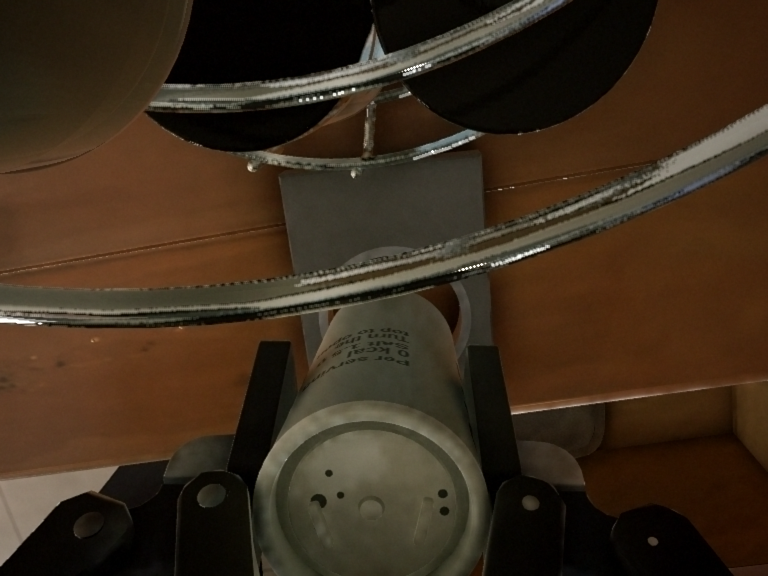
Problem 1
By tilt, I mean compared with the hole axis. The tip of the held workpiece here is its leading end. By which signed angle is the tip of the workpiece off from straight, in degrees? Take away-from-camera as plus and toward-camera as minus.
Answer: +6°
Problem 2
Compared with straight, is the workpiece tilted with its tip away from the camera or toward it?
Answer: It's tilted with its tip away from the camera.
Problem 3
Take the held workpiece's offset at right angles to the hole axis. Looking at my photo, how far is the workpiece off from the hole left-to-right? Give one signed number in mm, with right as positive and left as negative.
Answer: -0.7 mm
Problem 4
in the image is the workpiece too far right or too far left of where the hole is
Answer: too far left
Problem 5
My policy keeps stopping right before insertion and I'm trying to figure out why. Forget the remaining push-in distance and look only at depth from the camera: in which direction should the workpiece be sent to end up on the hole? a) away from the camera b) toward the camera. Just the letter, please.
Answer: b
